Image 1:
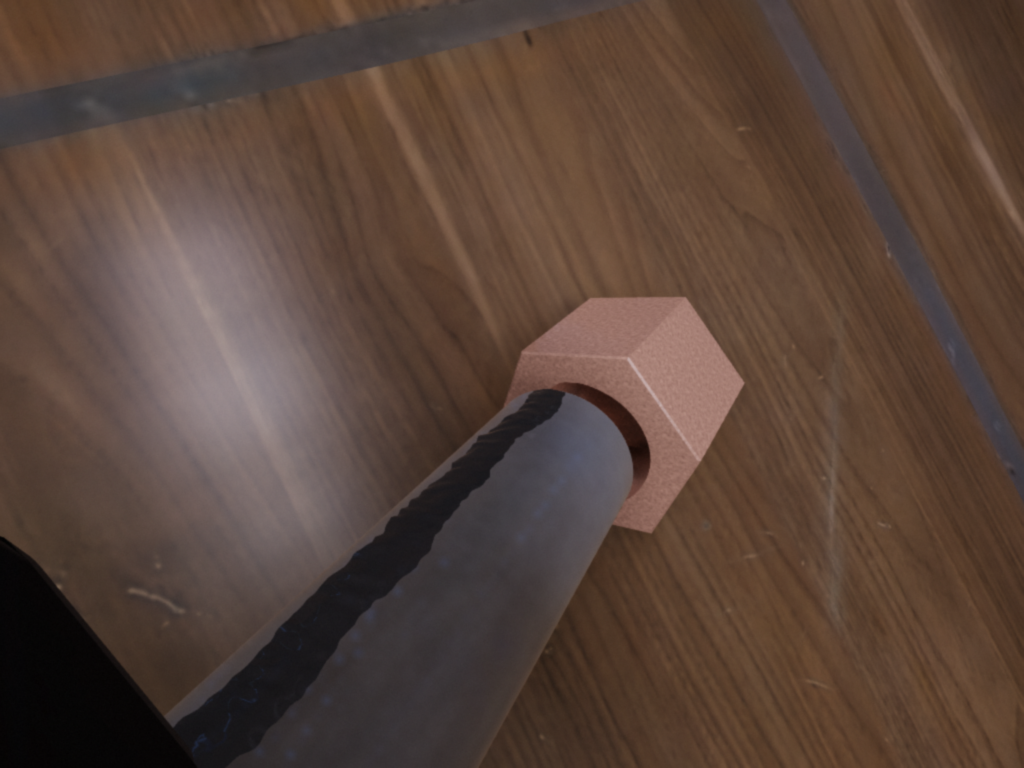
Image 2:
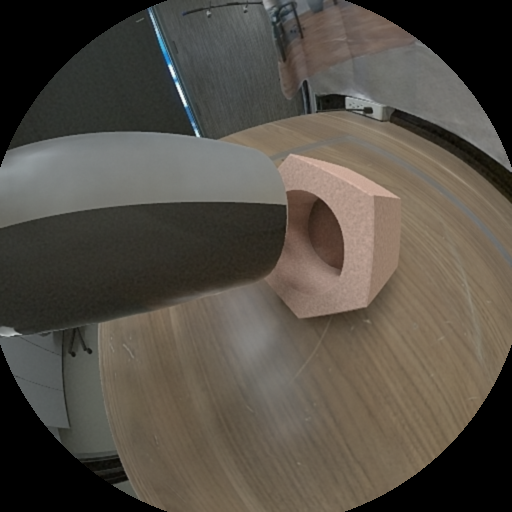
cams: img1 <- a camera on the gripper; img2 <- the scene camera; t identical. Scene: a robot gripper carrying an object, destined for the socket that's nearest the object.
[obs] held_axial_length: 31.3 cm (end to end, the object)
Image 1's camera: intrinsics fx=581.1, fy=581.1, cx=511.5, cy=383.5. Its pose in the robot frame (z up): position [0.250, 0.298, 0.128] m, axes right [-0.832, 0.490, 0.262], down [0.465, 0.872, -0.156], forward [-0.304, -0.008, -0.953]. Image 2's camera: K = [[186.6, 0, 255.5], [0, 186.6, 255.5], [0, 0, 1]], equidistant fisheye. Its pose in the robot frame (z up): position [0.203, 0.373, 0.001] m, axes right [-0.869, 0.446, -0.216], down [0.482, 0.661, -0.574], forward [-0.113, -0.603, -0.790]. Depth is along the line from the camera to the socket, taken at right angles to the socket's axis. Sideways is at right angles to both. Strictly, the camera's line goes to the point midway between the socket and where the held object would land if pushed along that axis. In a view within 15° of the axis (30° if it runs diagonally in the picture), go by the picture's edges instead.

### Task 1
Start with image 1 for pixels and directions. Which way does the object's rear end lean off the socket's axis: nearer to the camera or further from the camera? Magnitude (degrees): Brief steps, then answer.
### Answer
Leading end at (561, 457)
50 mm back along its center line: (477, 564)
If it were straight, that would be at (463, 569)
The difference has a component of 12.7 px nearer to the camera
At about 2.25 px/mm, that's 12.7 / 2.25 = 5.6 mm
Its rear end leans asin(5.6 / 50) = 6° that way, so its leading end points further from the camera
=> Nearer, 6°
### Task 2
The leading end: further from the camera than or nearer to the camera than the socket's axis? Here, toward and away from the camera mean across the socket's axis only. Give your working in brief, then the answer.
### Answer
Image 1: leading end at (561, 457), socket at (586, 444)
Image 2: leading end at (239, 215), socket at (297, 243)
Let g be the gap along the axis, d the offset away from image 1's camera, and s the offset to the right in image 1
s ≈ -3.1 mm
In image 1 it looks 7.9 mm out along the axis: 0.68 g + 0.73 d + 0.01 s = 7.9
In image 2 it looks -14.7 mm across the axis (down is positive): 0.87 d + 0.5 s = -14.7
Solving: g = 27.9 mm, d = -15.1 mm
=> Nearer
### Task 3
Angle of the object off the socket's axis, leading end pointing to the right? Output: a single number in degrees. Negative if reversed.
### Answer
-2
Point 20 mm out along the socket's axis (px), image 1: (559, 476)
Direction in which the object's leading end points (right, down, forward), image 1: [0.46, -0.39, 0.80]
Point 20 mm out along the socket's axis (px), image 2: (261, 254)
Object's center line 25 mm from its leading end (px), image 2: (165, 219)
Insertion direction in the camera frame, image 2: [0.80, -0.23, 0.55]
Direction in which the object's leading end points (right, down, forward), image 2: [0.77, -0.14, 0.62]
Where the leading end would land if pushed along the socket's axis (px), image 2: (294, 209)
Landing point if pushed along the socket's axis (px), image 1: (600, 413)
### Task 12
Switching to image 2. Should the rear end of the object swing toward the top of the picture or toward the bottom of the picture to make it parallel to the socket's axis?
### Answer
Down
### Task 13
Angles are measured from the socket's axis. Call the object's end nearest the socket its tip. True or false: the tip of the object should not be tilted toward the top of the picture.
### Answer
False
